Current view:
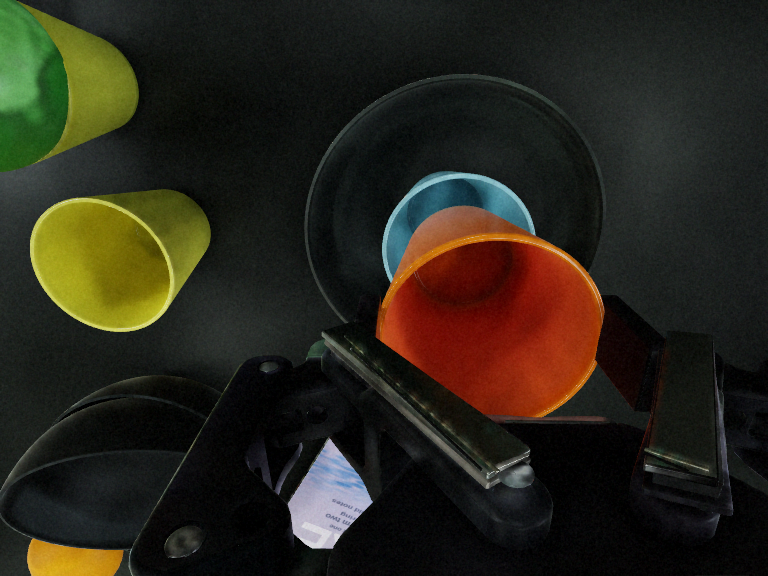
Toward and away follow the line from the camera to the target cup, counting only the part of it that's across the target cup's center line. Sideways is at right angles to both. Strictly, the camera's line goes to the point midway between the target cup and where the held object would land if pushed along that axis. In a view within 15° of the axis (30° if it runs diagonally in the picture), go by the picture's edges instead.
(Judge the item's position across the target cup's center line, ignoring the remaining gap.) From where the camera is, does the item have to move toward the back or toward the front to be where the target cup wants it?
front
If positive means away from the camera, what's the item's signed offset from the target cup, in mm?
+3 mm
